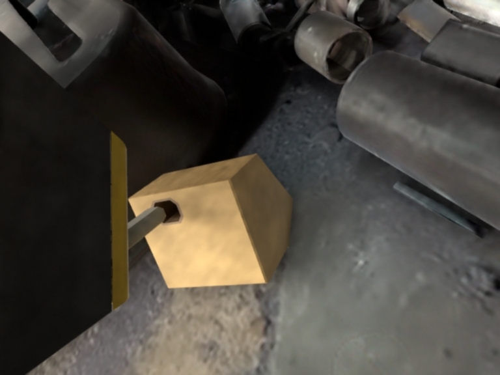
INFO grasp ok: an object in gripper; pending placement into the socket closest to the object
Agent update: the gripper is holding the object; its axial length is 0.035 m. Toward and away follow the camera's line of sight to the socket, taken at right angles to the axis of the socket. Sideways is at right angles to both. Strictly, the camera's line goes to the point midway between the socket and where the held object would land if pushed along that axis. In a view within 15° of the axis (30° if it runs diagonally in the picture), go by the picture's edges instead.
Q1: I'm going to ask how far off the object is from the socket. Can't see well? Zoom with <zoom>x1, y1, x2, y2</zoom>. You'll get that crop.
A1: <zoom>100, 160, 200, 260</zoom>
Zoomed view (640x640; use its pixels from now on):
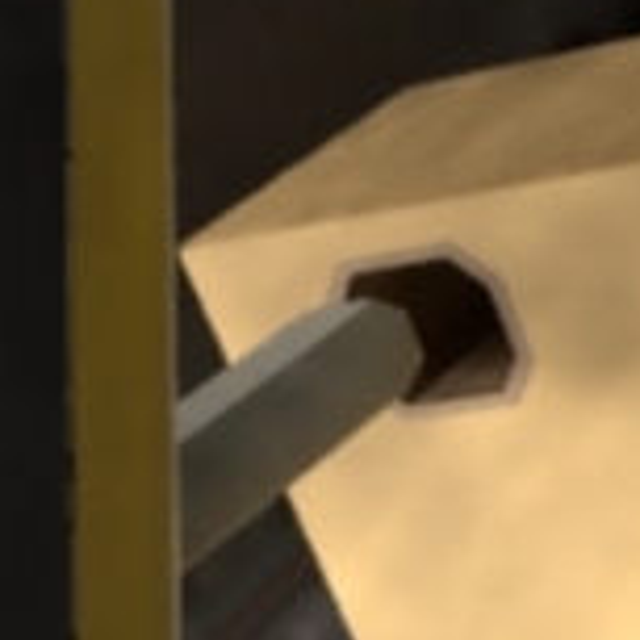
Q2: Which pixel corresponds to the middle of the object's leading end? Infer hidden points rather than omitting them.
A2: (374, 337)
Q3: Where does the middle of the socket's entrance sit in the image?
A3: (427, 333)
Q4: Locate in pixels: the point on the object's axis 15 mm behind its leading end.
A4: (200, 470)
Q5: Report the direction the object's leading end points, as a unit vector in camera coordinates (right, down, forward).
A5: [0.37, -0.37, 0.85]
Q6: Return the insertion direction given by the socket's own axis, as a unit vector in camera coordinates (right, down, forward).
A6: [0.37, -0.40, 0.84]
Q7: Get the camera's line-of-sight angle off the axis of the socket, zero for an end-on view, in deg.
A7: 44 deg
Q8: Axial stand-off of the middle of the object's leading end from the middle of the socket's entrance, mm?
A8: 4.4 mm
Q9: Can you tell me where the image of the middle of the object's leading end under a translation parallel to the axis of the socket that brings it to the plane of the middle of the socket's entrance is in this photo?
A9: (419, 300)
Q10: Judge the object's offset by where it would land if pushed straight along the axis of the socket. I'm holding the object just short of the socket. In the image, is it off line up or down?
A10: up
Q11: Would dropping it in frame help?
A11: Yes
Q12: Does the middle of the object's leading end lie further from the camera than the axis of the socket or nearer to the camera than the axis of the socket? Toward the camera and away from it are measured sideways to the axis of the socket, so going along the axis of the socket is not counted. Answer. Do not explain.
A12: nearer
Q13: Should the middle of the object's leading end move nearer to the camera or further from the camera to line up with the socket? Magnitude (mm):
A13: further, 1.2 mm
